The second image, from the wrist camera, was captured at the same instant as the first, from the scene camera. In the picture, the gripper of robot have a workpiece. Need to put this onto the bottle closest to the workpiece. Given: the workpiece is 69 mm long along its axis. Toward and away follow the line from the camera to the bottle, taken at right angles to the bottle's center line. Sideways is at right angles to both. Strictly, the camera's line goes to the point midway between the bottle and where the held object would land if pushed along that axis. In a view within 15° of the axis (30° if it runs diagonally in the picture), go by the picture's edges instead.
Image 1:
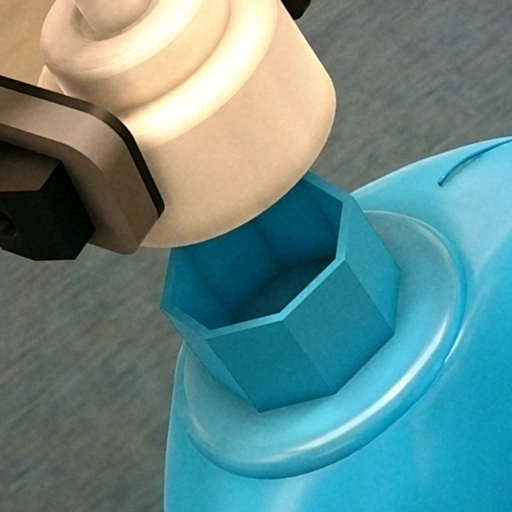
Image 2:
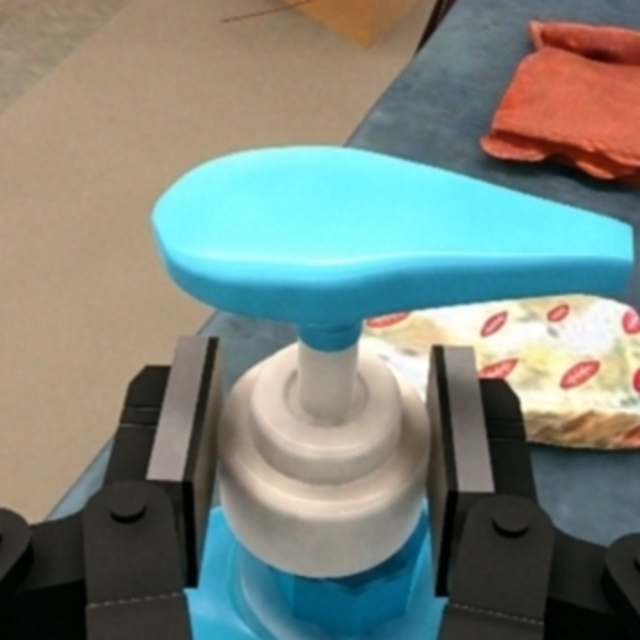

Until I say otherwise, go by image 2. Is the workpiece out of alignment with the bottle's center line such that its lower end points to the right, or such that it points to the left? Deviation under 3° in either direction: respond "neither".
neither

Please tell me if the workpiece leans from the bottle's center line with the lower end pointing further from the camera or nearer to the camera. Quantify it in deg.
0°

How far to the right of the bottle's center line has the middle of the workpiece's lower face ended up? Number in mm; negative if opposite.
-5.4

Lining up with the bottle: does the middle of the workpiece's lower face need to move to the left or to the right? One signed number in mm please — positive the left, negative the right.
-5.4

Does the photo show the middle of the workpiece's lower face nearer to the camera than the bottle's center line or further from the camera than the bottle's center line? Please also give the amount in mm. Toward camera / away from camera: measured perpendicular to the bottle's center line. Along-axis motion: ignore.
Nearer, 2.4 mm

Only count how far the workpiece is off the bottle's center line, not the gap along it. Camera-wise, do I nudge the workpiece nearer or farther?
farther
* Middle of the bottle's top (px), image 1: (255, 252)
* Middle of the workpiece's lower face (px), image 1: (215, 146)
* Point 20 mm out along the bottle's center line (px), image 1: (186, 153)
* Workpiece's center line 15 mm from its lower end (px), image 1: (162, 68)
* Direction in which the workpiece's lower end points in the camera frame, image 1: [0.45, 0.64, 0.63]
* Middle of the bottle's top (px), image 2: (349, 522)
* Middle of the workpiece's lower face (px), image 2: (322, 486)
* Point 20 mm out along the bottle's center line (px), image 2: (355, 461)
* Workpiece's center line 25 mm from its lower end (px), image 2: (325, 400)
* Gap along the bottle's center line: 14.8 mm
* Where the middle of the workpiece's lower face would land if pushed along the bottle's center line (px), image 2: (319, 531)
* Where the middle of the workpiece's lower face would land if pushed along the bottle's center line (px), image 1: (264, 219)
